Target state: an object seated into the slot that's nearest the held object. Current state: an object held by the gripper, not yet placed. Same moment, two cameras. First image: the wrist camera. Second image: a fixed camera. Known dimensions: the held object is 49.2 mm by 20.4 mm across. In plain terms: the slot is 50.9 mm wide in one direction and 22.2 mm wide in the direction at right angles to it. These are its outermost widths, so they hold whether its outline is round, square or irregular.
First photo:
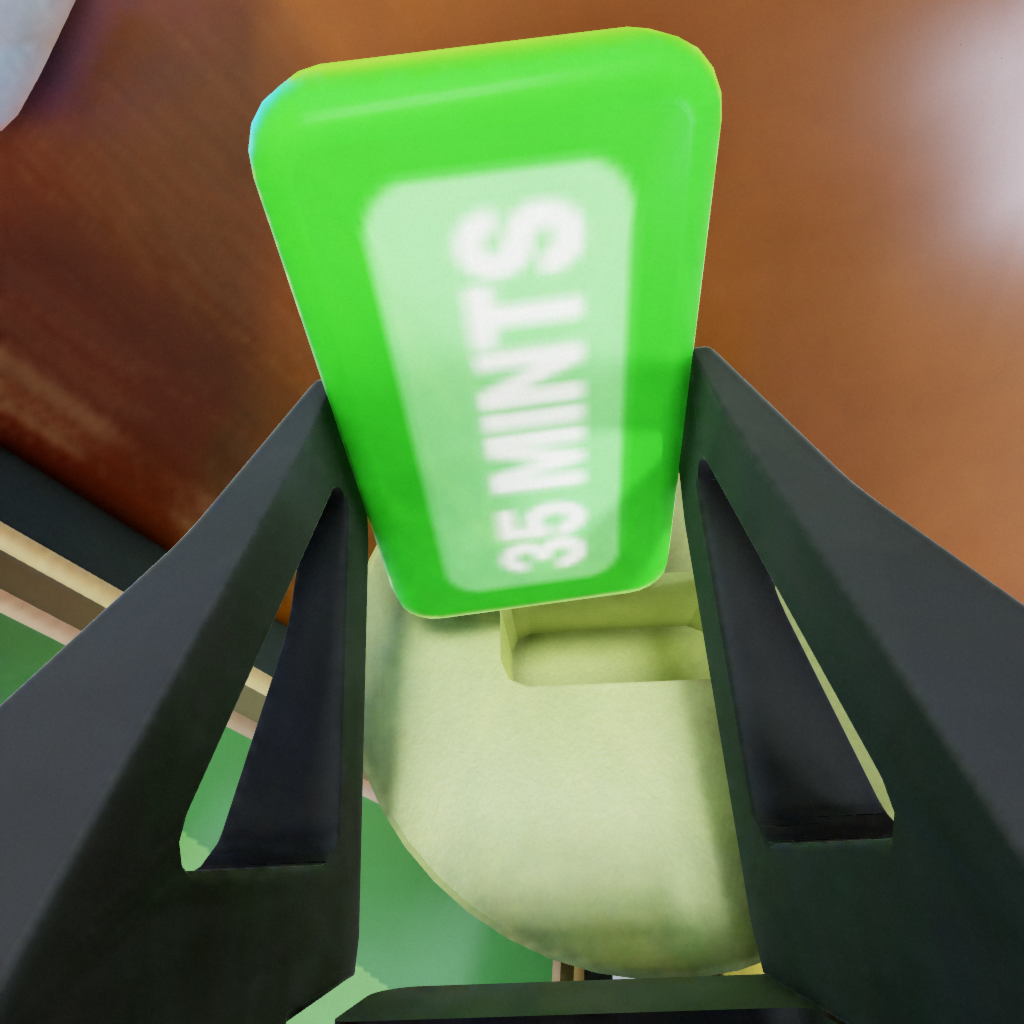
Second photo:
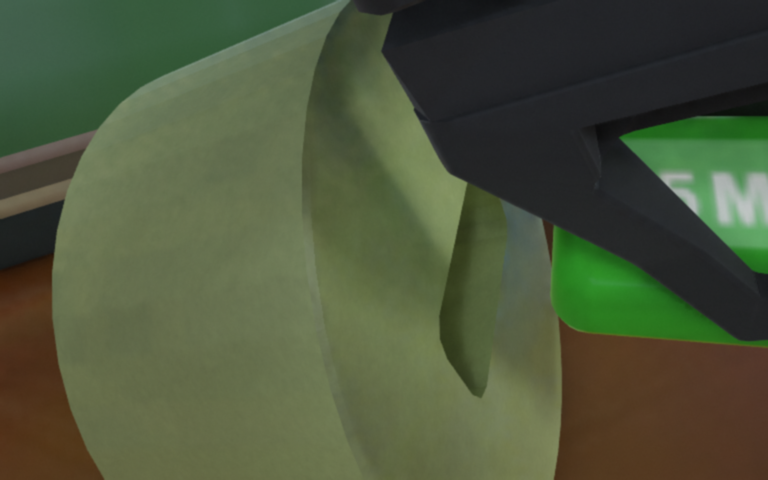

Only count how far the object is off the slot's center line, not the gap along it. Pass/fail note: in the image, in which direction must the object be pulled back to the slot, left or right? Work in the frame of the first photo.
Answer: Right

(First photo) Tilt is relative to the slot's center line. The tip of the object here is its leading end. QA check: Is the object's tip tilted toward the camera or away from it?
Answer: The tip is tilted 19° toward the camera.

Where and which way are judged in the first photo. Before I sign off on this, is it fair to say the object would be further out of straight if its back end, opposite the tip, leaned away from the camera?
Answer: Yes

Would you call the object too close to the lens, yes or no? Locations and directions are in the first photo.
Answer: No

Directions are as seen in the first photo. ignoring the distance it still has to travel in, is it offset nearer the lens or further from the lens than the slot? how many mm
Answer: further from the lens, 4.1 mm

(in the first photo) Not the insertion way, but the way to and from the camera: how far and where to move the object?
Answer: 4.1 mm closer to the camera

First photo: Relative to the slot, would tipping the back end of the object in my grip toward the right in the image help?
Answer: Yes

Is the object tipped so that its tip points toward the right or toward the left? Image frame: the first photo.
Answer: Its tip points toward the right.

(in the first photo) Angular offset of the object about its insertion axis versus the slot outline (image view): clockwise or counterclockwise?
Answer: counterclockwise

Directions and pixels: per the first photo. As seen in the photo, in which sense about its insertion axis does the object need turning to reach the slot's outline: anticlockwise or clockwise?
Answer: clockwise

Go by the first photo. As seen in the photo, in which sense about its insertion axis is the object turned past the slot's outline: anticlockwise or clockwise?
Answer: anticlockwise
